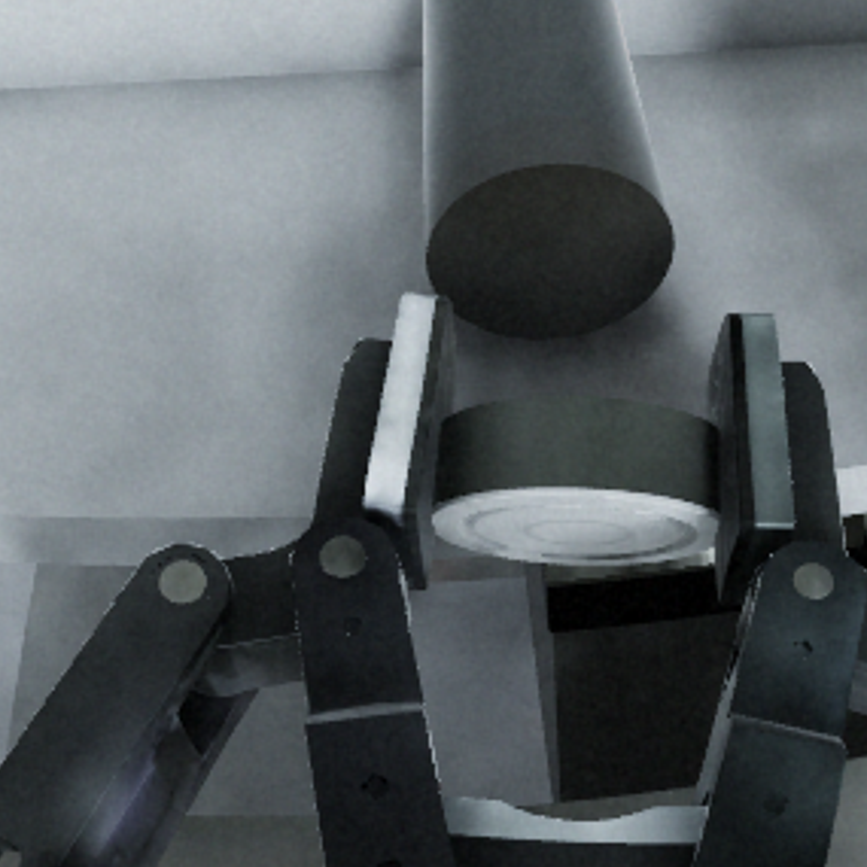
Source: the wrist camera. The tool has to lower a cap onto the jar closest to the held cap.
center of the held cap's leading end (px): (580, 446)
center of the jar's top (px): (551, 258)
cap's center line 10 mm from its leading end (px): (578, 514)
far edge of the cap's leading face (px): (593, 485)
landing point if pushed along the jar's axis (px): (553, 258)
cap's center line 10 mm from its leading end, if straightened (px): (589, 505)
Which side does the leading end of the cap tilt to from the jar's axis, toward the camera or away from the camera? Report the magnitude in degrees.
toward, 17°
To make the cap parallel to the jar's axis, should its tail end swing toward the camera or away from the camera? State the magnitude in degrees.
toward, 17°
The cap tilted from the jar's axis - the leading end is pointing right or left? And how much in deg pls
right, 10°
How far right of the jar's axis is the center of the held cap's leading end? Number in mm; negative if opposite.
+0.4
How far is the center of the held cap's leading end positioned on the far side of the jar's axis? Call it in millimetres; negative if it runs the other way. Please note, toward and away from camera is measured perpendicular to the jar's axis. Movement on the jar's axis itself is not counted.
0.0
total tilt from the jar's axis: 19°
